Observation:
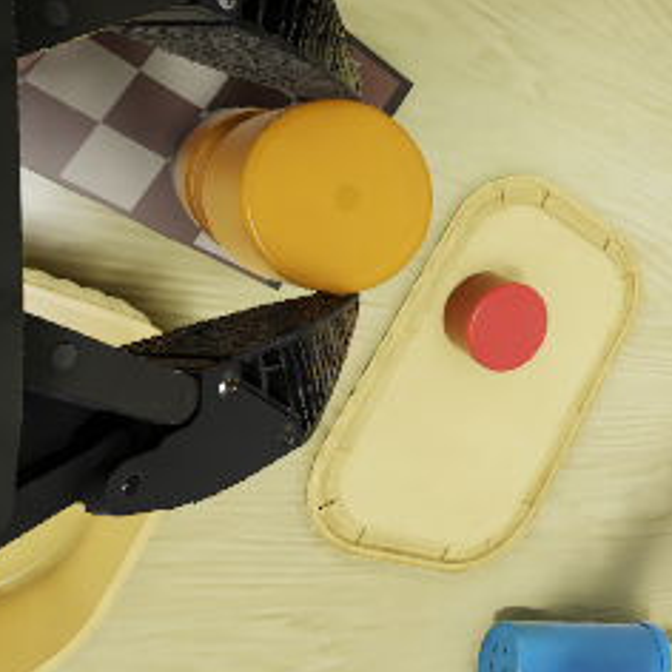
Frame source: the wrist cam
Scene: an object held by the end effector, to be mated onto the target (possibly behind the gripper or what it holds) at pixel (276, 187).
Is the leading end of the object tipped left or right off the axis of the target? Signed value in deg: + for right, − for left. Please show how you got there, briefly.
Leading end at (298, 196)
30 mm back along its center line: (337, 197)
If it were straight, that would be at (325, 210)
The difference has a component of 14.0 px right
At about 3.68 px/mm, that's 14.0 / 3.68 = 3.8 mm
Its back end leans asin(3.8 / 30) = 7° that way, so its leading end points left
Answer: -7

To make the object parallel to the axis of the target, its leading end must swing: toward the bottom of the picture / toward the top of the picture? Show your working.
Leading end at (298, 196)
30 mm back along its center line: (337, 197)
If it were straight, that would be at (325, 210)
The difference has a component of 10.9 px toward the top of the picture
At about 3.5 px/mm, that's 10.9 / 3.5 = 3.1 mm
Its back end leans asin(3.1 / 30) = 6° that way, so its leading end points toward the bottom of the picture
Answer: Up
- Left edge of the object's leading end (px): (202, 205)
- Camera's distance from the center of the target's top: 25.9 cm
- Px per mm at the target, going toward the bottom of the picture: 2.8

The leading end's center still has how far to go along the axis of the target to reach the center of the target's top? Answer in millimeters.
Can't tell exactly from nearly end-on: about 24 to 51 mm. A look from the side would settle it.
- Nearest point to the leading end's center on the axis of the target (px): (298, 198)
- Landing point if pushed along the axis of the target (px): (276, 186)
